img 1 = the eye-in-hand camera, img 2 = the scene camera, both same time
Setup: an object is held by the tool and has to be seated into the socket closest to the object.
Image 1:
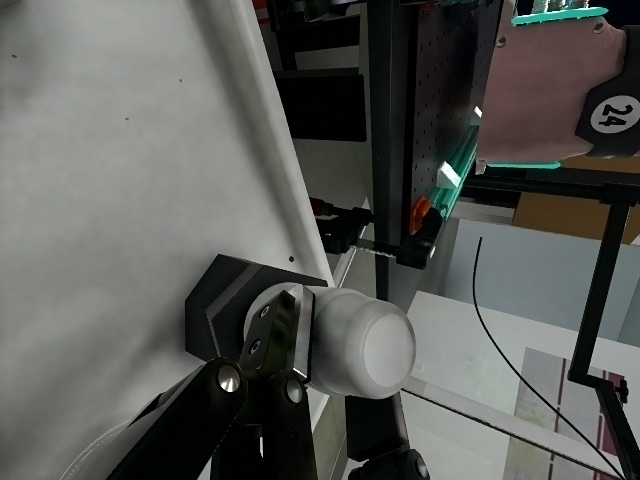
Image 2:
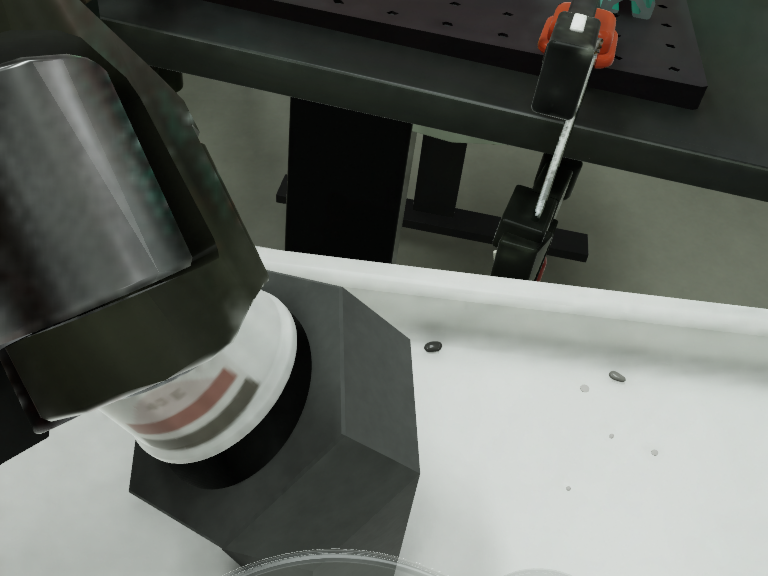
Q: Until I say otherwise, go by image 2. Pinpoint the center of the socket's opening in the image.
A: (231, 390)
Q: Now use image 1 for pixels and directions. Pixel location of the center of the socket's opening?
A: (282, 332)
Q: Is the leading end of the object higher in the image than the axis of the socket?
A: yes
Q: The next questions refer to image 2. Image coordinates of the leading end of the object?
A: (216, 375)
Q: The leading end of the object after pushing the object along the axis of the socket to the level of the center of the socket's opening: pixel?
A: (228, 380)
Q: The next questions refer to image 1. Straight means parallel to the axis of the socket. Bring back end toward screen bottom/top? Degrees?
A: Toward screen bottom, 5°
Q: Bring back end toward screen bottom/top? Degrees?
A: Toward screen bottom, 5°
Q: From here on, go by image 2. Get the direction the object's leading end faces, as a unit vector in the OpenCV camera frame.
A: [0.45, 0.59, 0.67]
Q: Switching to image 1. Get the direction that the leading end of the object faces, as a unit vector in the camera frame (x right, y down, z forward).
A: [-0.54, 0.12, 0.83]
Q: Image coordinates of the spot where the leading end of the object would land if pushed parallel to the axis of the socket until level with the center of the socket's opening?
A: (284, 326)
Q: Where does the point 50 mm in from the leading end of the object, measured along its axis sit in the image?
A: (349, 341)
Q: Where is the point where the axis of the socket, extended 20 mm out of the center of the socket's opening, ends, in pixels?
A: (295, 342)
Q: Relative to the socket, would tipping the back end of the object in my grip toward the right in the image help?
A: No
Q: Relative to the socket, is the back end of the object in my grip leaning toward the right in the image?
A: Yes
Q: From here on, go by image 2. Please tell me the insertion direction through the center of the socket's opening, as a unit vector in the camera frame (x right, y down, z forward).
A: [0.51, 0.43, 0.75]
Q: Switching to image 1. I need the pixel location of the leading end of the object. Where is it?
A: (286, 328)
